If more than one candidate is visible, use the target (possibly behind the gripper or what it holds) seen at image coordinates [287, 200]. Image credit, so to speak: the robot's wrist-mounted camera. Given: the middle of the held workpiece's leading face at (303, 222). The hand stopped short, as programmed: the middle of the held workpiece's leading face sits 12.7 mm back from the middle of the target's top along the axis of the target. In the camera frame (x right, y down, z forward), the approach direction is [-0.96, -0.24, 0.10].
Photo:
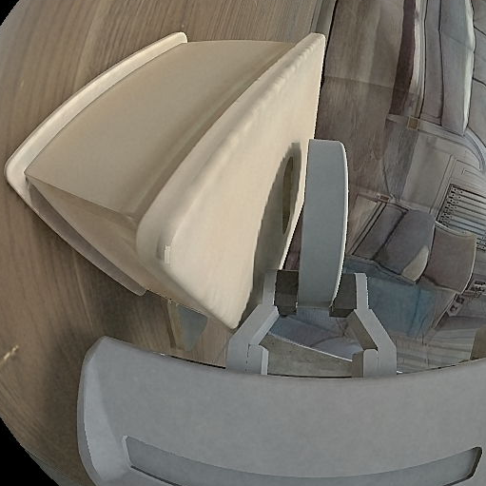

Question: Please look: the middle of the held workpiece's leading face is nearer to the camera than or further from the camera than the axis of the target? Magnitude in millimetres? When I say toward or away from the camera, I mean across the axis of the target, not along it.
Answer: Hard to tell from this view: somewhere between 19.0 mm nearer and 4.0 mm nearer. I'd look again from closer, or from another side.
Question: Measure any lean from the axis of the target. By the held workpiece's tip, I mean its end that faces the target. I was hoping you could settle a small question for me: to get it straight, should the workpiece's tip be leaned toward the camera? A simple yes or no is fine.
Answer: No
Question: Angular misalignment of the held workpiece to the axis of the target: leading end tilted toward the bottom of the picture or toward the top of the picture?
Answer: down
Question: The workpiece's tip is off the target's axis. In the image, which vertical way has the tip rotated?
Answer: Down
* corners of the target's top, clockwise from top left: (326, 33), (307, 191), (256, 346), (161, 261)
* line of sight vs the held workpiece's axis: 89°
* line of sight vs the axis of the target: 81°
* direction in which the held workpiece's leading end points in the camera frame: [-1.00, -0.07, 0.04]
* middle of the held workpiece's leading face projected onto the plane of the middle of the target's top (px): (280, 217)
